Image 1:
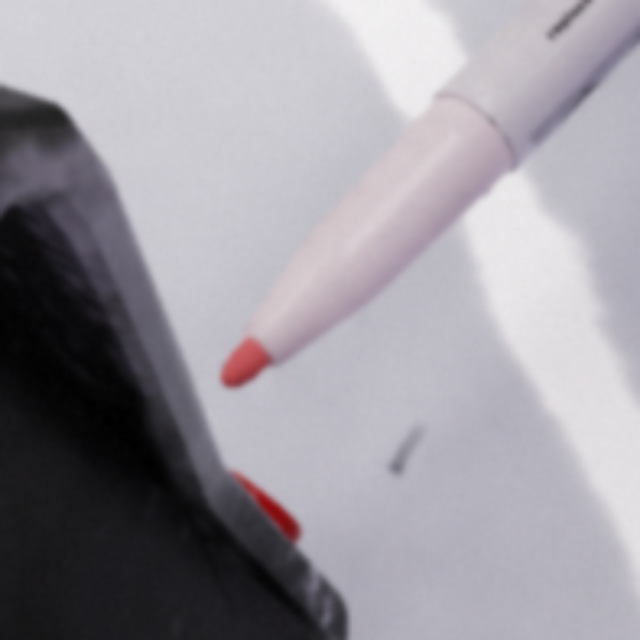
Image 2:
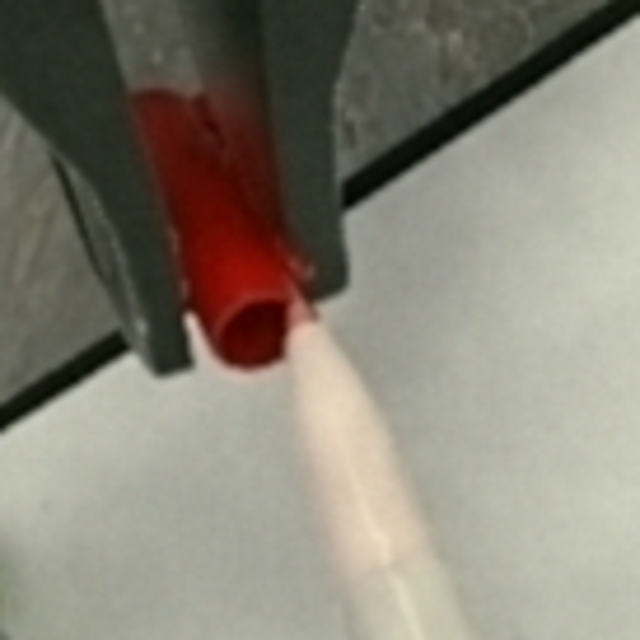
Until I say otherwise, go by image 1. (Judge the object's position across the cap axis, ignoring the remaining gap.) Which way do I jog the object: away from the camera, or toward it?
away

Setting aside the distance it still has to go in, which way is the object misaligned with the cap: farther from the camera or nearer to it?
Nearer

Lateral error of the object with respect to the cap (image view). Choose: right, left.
Left

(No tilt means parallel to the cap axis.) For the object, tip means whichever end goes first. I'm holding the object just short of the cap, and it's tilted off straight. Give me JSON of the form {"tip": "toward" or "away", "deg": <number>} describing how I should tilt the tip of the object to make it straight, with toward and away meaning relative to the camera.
{"tip": "away", "deg": 2}

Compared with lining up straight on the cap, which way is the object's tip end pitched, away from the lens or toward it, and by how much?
Toward the lens, 2°

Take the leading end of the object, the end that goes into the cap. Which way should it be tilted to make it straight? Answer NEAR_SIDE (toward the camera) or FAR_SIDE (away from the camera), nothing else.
FAR_SIDE

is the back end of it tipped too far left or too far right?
right
